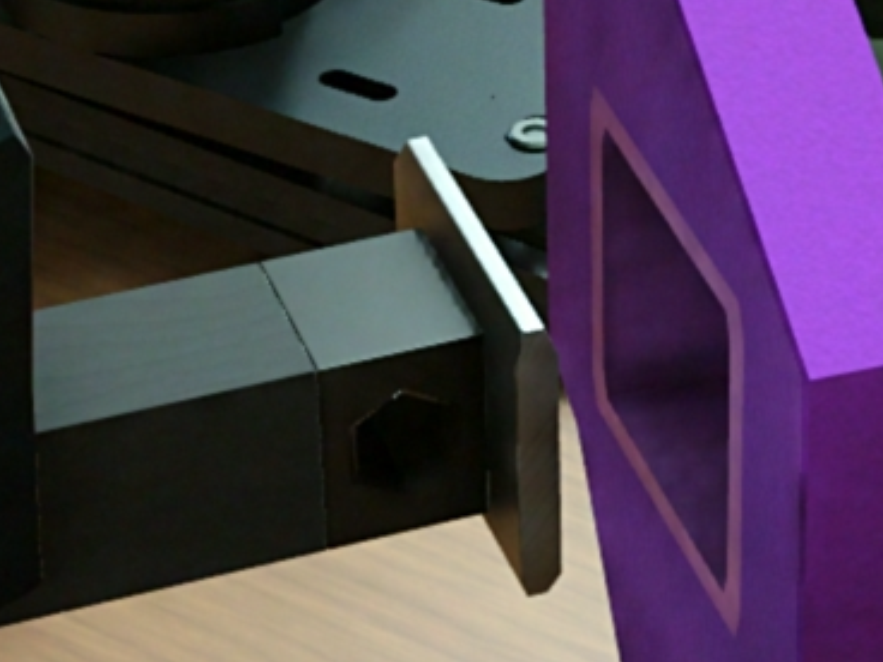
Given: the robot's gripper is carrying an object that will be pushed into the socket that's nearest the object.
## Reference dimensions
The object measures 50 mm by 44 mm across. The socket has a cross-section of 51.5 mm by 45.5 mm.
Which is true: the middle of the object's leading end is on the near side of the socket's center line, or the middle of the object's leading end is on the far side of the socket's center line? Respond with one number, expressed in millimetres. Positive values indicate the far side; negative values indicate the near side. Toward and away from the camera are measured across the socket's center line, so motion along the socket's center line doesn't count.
+0.7
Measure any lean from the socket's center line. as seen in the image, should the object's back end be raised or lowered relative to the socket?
it should be raised.
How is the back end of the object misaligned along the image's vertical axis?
Tilted down
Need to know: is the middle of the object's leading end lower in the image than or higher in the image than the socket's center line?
higher
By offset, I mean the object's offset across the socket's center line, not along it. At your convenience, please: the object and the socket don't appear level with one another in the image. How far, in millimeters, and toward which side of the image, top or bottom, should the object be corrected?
Toward the bottom, 3.9 mm
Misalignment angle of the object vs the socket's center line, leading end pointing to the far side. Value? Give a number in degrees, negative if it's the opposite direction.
+1
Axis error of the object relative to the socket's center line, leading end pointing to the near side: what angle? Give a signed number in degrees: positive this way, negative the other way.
-1
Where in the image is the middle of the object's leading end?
(498,360)
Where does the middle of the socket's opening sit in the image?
(663,357)
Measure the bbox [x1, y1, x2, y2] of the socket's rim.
[601, 120, 730, 600]
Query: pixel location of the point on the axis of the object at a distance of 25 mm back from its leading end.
(320,400)
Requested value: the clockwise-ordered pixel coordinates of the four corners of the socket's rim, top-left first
(601,120), (730,317), (727,600), (603,393)
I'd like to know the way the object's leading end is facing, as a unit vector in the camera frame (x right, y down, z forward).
[0.94, -0.21, 0.27]
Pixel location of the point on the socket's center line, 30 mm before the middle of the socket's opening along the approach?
(451,399)
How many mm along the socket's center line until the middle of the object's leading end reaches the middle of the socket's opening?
22.5 mm
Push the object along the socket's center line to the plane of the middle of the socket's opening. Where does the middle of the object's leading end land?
(656,329)
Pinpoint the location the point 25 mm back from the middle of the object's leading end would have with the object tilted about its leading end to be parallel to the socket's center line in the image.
(318,395)
